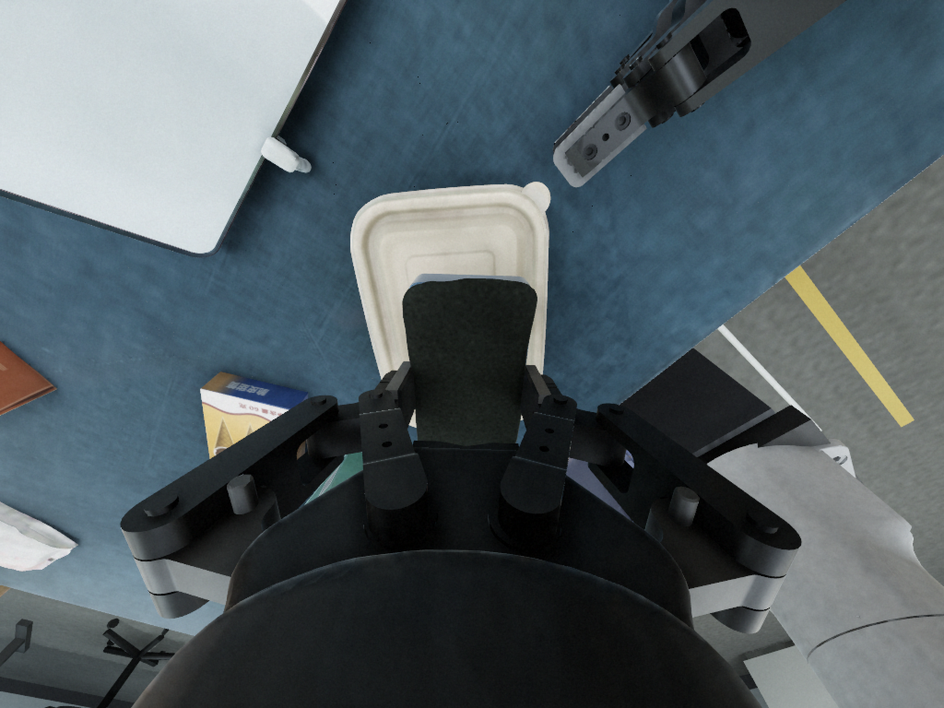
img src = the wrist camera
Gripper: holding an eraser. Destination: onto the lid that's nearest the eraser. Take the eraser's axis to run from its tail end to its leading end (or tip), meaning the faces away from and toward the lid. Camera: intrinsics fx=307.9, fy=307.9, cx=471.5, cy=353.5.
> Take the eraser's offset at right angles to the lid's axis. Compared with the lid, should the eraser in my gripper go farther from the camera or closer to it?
It should go farther from the camera.
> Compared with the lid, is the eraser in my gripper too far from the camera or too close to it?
It's too close to the camera.
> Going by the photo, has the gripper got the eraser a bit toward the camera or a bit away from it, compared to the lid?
A bit toward the camera, 6.5 mm.
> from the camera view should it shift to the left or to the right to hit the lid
to the left
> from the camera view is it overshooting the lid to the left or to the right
to the right
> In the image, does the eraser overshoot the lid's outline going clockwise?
Yes.
